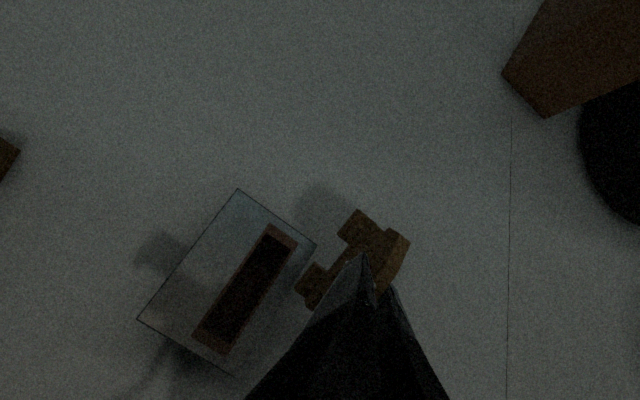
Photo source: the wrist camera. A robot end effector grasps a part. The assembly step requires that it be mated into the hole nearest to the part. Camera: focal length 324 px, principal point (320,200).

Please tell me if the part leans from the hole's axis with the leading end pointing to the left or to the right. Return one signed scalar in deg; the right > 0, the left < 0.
6
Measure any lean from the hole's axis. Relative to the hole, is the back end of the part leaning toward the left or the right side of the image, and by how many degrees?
Toward the left side, 6 degrees
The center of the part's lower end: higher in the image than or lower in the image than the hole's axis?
higher
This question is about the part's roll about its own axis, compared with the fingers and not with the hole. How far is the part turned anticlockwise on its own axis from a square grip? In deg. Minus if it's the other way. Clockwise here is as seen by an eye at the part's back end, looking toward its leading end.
-1
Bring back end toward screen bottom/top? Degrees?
Toward screen top, 22°
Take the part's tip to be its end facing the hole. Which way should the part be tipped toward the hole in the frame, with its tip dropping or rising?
dropping
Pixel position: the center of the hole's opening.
(249,285)
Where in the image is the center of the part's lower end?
(333,253)
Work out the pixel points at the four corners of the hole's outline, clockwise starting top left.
(266,232), (291,250), (229,344), (200,327)
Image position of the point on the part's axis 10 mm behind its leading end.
(339,262)
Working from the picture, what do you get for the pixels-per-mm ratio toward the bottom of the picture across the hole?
2.2
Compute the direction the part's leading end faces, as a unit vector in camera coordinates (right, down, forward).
[-0.22, -0.19, 0.96]
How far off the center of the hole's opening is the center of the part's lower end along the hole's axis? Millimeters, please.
Hard to tell from nearly end-on: probably 10 to 27 mm. A side view would help.
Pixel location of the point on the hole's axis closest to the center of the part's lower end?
(255,288)
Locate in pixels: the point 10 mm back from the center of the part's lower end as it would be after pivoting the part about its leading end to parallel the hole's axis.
(342,253)
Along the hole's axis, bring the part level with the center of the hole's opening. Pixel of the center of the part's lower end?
(320,255)
